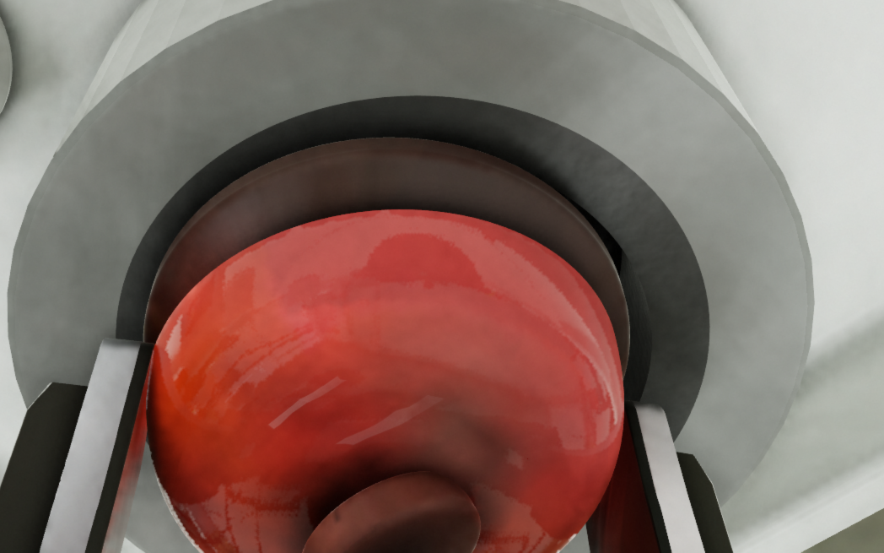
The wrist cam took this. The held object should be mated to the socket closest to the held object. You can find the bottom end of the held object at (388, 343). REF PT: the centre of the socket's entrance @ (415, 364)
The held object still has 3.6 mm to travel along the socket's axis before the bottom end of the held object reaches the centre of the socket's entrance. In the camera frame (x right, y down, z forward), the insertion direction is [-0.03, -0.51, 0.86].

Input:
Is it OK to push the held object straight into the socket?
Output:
No. Swing the held object's tail end 2° to the near side, pivoting on its leading end. Move the held object 4.0 mm right and 7.0 mm to the far side. Then guide it straight in.
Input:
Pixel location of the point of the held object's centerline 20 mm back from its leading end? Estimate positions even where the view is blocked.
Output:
(390, 436)
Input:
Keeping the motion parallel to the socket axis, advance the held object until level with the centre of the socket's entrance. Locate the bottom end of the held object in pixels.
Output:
(388, 328)
